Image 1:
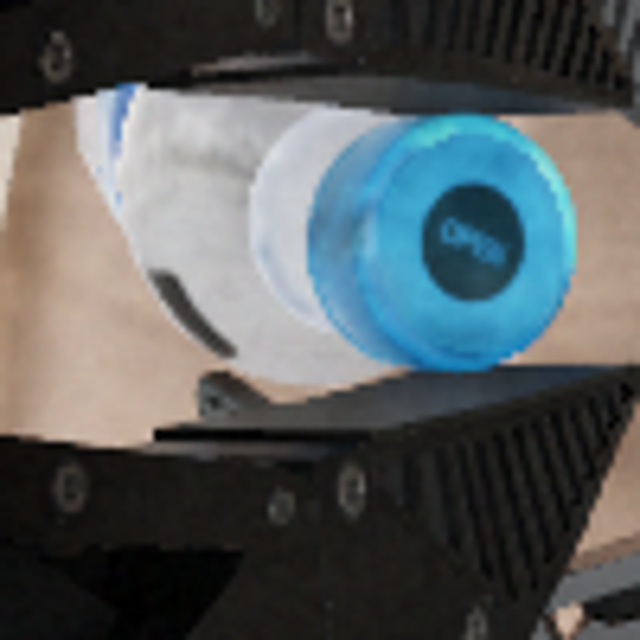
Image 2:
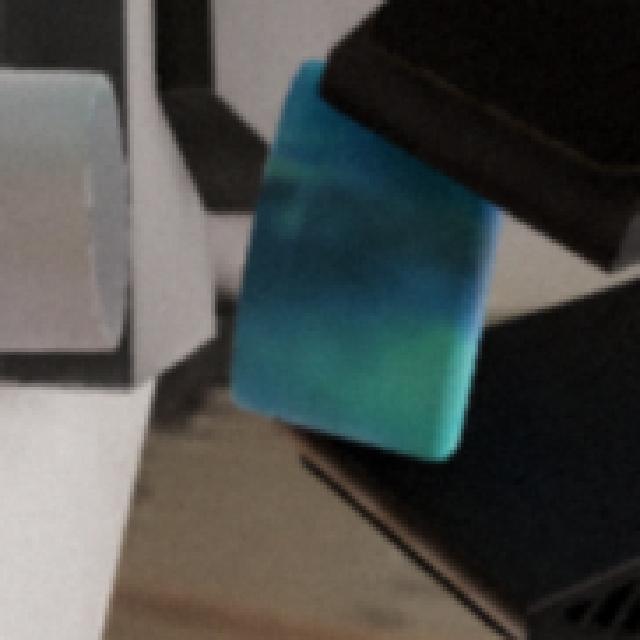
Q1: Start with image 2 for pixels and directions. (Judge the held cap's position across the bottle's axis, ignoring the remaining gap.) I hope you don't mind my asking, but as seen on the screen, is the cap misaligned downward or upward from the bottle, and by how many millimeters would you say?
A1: Downward, 1.8 mm
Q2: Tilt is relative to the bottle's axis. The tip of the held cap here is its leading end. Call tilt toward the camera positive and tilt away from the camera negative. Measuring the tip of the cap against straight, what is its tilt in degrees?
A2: -3°
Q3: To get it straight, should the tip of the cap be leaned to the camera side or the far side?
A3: Lean it 3° to the camera side.
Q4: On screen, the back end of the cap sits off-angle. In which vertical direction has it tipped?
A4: Down
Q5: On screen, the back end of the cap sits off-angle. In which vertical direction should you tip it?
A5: Up
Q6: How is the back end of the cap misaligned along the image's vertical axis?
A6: Tilted down
